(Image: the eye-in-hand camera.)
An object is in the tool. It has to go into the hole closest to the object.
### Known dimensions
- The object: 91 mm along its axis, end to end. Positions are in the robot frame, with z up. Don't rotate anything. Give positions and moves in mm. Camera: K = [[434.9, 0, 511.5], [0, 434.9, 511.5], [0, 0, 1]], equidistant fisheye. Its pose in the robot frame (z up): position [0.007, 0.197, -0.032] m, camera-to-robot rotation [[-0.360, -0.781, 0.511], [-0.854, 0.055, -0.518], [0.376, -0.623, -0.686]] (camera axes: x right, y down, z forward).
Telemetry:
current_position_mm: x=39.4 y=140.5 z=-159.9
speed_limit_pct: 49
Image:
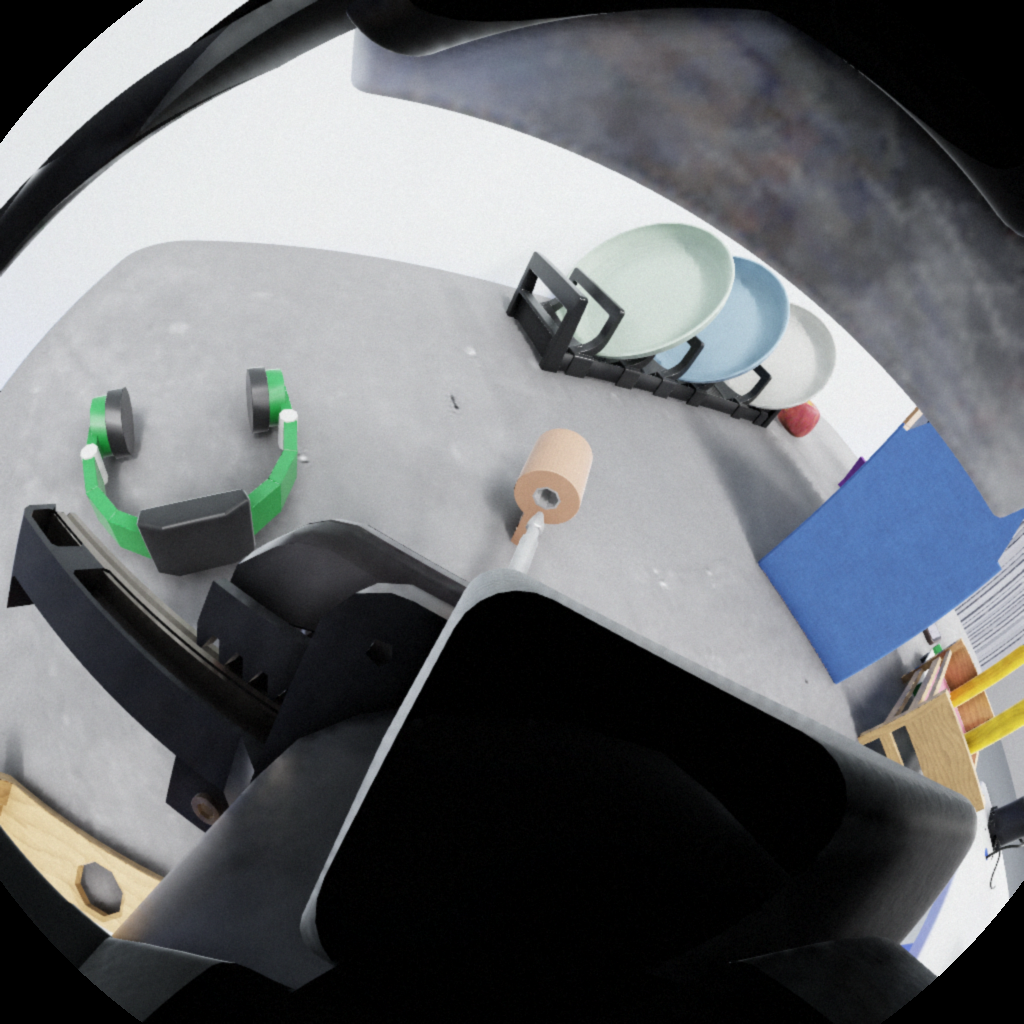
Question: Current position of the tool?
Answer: x=39.4 y=140.5 z=-159.9

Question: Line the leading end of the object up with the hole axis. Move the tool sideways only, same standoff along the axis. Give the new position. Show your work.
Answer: Now at x=39.4 y=140.5 z=-159.9
Move by x=-0.4 y=-0.4 z=-2.4
x: 39.4 - 0.4 = 39.0
y: 140.5 - 0.4 = 140.1
z: -159.9 - 2.4 = -162.3
So: x=39.0 y=140.1 z=-162.3
